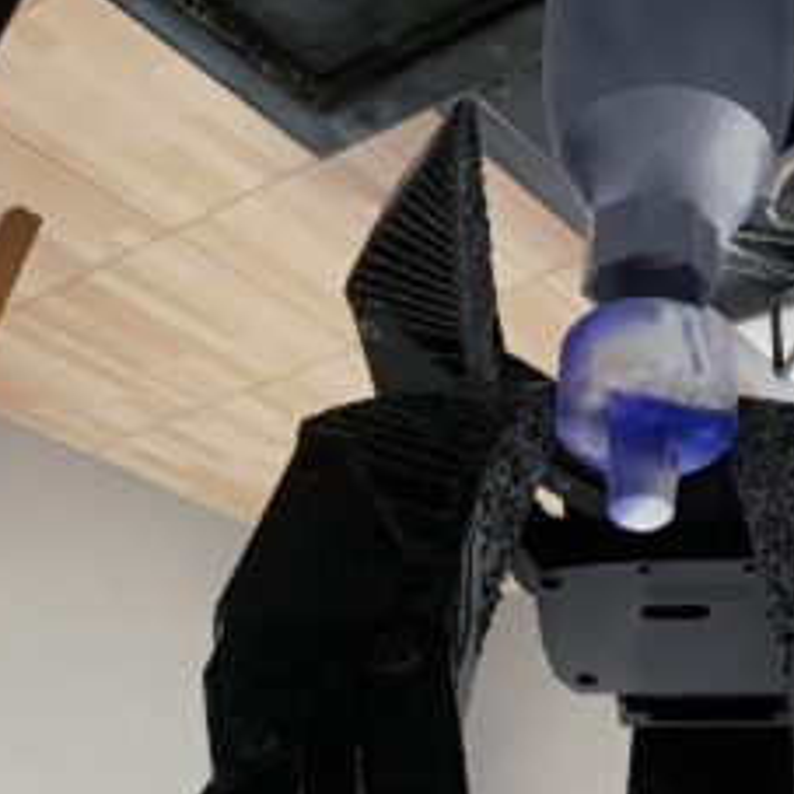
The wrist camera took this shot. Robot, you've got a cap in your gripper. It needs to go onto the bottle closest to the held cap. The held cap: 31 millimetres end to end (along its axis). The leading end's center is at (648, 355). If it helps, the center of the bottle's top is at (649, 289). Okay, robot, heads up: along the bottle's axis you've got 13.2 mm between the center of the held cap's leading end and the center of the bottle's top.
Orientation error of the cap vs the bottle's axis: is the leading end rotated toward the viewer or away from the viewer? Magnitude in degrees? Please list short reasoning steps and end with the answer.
Leading end at (648, 355)
30 mm back along its center line: (640, 508)
If it were straight, that would be at (641, 523)
The difference has a component of 13.1 px toward the viewer
At about 2.7 px/mm, that's 13.1 / 2.7 = 4.9 mm
Its back end leans asin(4.9 / 30) = 9° that way, so its leading end points away from the viewer
=> away, 9°
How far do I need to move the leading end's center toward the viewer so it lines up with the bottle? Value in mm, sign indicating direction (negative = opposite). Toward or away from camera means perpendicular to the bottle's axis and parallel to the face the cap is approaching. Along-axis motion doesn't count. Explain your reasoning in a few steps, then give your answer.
Leading end at (648, 355), bottle at (649, 289)
Gap along the axis ≈ 13.2 mm
Pushed straight on, it lands at (650, 290)
Its miss has a component of 1.6 px away from the viewer
Scale that way ≈ 3.16 px/mm
Offset = 1.6 / 3.16 = 0.5 mm
=> 0.5
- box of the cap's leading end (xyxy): [560, 294, 736, 410]
